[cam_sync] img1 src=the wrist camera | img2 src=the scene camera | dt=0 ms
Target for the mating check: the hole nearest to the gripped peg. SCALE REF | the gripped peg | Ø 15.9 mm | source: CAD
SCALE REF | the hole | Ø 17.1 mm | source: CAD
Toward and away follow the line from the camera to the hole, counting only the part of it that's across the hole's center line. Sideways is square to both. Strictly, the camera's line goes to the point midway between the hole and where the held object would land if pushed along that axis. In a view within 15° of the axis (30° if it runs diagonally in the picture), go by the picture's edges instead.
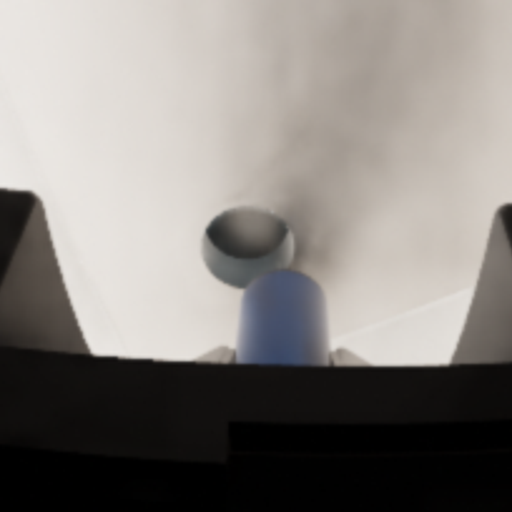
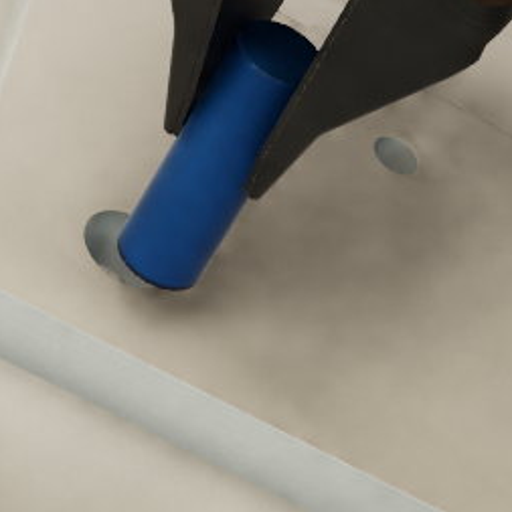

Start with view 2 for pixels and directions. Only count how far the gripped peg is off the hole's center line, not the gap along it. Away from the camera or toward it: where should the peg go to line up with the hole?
Away from it
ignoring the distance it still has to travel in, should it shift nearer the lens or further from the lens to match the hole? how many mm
further from the lens, 9 mm
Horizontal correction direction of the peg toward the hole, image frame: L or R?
L
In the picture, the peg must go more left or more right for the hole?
More left
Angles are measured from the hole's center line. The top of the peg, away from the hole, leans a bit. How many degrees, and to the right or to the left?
3° to the left
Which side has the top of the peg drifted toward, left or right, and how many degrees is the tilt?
Left, 3°
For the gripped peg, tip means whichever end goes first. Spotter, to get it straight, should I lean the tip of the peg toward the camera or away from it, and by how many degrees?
Away from the camera, 2°
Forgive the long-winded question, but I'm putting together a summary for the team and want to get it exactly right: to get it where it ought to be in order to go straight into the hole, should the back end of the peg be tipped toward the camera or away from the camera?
Toward
